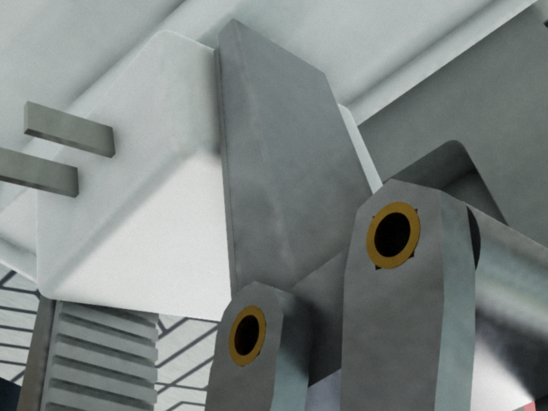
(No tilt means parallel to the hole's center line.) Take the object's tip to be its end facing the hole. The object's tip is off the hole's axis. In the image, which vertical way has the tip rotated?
Up

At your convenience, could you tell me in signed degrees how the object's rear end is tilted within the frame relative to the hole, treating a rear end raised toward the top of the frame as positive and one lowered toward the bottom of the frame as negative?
-8.4°

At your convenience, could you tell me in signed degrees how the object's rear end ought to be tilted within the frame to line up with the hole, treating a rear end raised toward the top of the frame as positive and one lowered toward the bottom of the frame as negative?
+8.4°

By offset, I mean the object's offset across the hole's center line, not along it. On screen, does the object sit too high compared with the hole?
No

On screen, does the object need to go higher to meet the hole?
Yes

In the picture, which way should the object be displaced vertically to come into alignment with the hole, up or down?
Up

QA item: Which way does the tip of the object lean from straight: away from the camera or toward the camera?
The tip leans 3.7° toward the camera.
